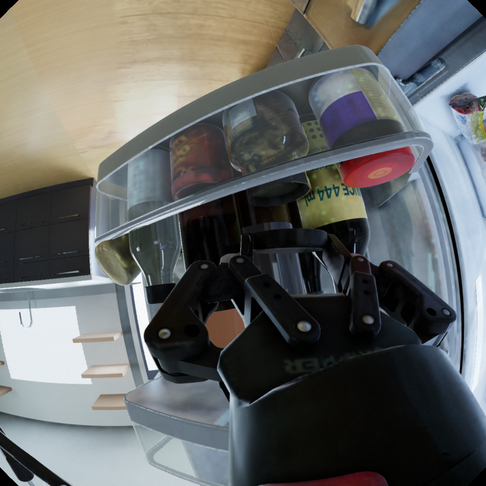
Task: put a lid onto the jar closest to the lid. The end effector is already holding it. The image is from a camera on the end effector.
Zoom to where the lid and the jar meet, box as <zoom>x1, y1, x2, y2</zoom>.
<zoom>240, 150, 360, 270</zoom>
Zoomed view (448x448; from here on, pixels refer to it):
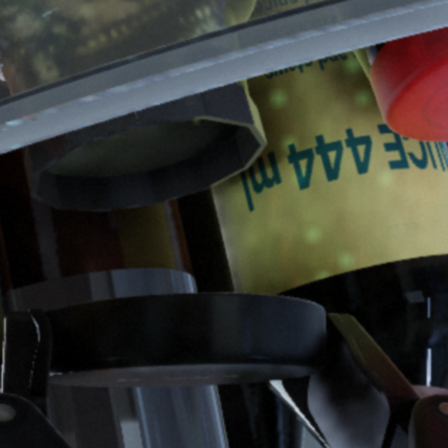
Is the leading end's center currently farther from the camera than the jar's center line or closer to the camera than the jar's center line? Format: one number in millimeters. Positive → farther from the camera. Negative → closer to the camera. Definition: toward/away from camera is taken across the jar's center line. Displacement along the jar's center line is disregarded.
-5.4
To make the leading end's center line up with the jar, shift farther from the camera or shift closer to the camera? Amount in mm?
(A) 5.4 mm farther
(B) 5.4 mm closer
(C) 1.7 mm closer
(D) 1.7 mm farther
A
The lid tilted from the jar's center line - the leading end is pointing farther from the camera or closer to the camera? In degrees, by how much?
Closer, 0.9°
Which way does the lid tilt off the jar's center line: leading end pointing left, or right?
Right
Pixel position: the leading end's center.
[178, 317]
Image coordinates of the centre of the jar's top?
[148, 170]
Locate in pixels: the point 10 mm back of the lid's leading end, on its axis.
[180, 367]
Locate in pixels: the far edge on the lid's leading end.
[182, 335]
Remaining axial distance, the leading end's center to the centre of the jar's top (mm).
33.5 mm
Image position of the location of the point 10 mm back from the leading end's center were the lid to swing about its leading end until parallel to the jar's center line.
[188, 366]
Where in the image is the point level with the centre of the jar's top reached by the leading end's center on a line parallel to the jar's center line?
[146, 162]
